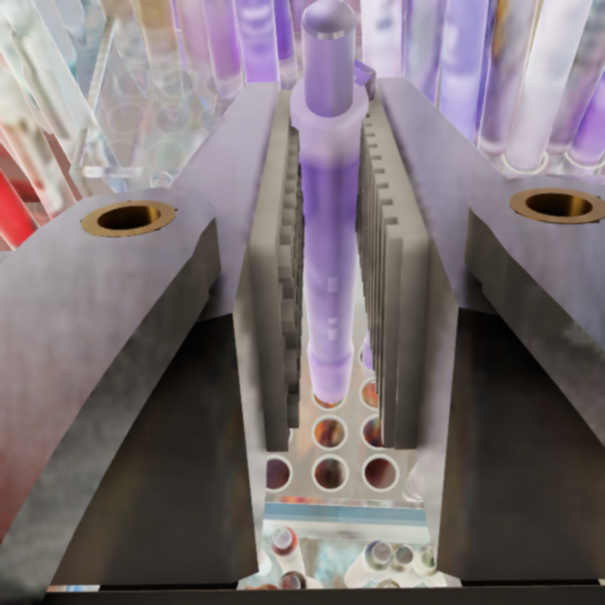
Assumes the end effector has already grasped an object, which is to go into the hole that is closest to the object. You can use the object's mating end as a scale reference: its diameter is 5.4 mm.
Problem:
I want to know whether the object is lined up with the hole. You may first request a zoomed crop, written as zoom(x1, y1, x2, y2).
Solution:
zoom(240, 350, 400, 510)
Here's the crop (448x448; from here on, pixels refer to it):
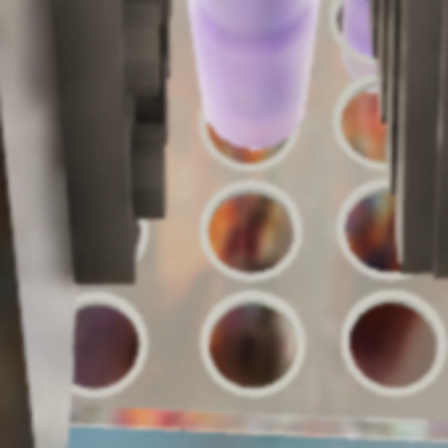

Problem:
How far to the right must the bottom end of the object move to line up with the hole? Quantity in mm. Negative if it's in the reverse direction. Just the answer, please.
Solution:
-0.4

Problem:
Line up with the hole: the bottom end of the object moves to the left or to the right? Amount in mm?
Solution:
0.4 mm left

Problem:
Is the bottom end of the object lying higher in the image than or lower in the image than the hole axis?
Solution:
lower
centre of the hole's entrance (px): (251, 230)
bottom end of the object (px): (254, 144)
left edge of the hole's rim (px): (207, 230)
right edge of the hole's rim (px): (294, 229)
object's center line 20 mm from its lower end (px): (254, 86)
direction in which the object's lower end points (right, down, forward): [0.04, 0.42, 0.91]
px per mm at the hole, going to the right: 7.5
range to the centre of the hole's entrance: 26.2 cm
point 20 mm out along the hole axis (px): (250, 190)

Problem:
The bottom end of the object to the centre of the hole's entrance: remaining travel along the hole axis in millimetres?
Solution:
Hard to tell when looking along the axis: probably 39 to 66 mm. A look from the side would help.
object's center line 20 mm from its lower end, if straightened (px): (254, 86)
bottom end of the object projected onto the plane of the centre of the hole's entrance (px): (254, 259)
